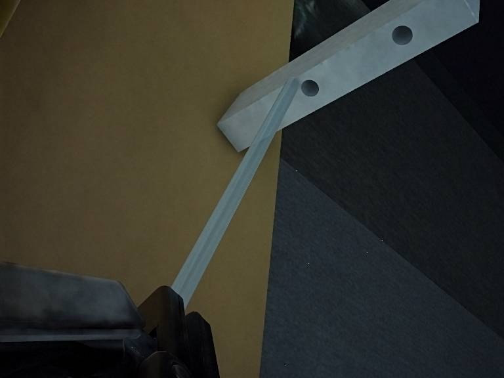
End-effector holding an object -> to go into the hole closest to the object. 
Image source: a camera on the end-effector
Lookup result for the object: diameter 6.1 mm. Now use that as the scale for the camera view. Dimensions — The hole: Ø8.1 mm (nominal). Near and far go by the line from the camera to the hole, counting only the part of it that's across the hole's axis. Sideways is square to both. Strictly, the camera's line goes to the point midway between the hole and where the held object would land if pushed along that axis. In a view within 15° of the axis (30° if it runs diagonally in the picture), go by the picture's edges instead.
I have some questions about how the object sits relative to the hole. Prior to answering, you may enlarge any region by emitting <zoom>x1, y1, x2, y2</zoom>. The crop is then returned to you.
<zoom>240, 40, 340, 140</zoom>
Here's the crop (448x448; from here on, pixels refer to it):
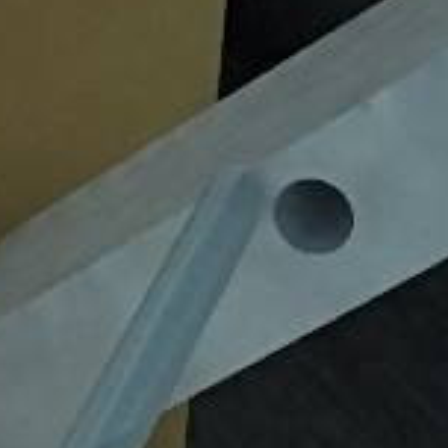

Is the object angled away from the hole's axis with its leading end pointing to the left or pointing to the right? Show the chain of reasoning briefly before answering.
Leading end at [238, 193]
30 mm back along its center line: [161, 337]
If it were straight, that would be at [151, 334]
The difference has a component of 10.5 px to the right
At about 11.08 px/mm, that's 10.5 / 11.08 = 0.9 mm
Its tail end leans asin(0.9 / 30) = 2° that way, so its leading end points to the left
So: left
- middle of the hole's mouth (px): [313, 216]
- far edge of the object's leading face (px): [224, 218]
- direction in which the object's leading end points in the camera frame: [0.29, -0.57, 0.77]
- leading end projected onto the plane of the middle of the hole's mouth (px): [239, 192]
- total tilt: 2°
